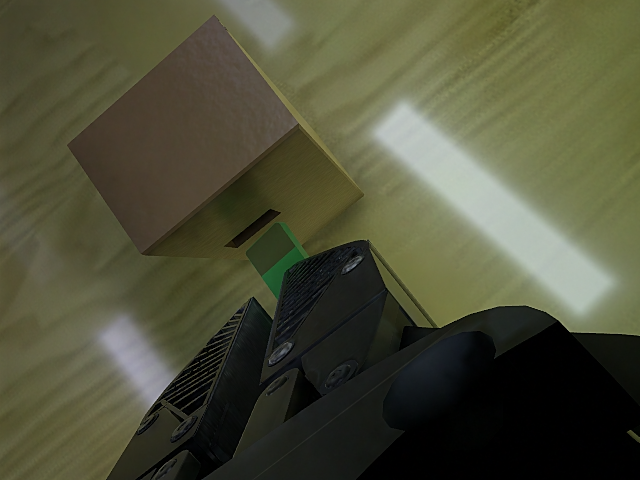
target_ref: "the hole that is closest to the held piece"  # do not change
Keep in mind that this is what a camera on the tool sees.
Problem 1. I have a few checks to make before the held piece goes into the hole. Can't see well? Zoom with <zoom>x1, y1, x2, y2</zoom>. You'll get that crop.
<zoom>200, 180, 310, 290</zoom>
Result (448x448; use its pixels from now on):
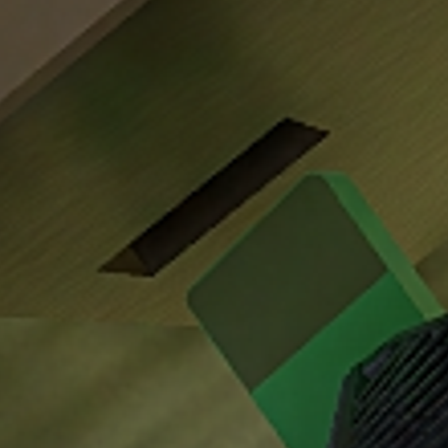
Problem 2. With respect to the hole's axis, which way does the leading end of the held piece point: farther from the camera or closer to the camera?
closer
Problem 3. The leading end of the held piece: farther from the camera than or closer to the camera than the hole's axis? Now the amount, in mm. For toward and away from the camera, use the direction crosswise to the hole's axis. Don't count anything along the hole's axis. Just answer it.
0 mm
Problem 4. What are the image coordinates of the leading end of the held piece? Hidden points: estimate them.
[259, 217]
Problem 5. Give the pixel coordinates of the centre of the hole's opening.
[216, 200]
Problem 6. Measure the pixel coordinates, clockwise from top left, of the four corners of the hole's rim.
[94, 271], [285, 116], [331, 133], [152, 277]
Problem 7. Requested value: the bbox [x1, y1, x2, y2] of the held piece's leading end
[175, 164, 340, 271]
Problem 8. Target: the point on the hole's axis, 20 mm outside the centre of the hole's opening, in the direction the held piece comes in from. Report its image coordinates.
[386, 433]
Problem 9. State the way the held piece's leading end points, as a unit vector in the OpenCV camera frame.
[-0.58, -0.81, 0.06]
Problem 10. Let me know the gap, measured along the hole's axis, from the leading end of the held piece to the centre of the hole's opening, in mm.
3 mm
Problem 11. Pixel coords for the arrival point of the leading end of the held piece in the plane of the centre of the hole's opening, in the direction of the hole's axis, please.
[235, 185]
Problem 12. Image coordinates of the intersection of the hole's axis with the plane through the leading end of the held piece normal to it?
[240, 232]
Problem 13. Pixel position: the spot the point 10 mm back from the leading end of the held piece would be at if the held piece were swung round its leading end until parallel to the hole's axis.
[344, 333]
